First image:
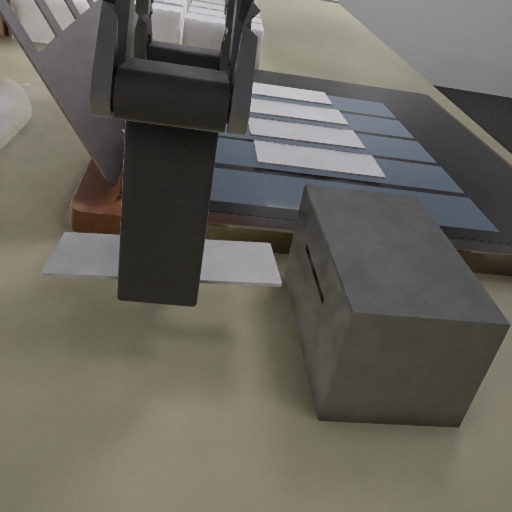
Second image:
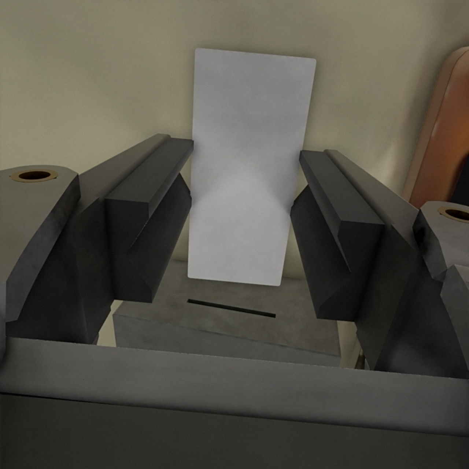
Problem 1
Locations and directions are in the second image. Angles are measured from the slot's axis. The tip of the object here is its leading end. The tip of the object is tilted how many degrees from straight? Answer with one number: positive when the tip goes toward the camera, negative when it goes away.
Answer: +3.0°
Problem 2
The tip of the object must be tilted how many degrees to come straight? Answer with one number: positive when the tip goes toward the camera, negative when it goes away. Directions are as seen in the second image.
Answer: -3.0°
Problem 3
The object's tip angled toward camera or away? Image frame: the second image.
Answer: toward
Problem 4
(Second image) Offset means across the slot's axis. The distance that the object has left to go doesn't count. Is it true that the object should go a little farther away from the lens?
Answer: Yes
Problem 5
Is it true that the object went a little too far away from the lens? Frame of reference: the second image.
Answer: No
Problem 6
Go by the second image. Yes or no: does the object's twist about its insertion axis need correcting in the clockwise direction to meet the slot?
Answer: Yes
